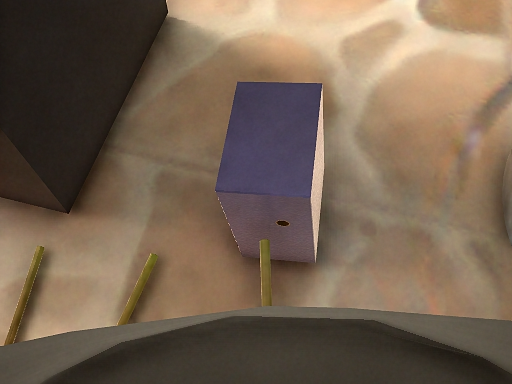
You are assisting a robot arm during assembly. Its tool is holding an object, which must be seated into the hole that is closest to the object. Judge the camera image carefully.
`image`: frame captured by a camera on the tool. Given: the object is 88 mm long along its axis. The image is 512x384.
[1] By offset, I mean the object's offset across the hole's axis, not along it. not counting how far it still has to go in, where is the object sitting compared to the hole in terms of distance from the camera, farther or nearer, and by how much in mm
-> farther, 5 mm

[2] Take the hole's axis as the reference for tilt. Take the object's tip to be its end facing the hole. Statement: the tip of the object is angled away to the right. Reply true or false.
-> false

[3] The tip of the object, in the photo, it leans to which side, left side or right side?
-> left

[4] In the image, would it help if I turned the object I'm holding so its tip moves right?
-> Yes

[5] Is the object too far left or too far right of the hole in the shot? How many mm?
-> Left, 6 mm
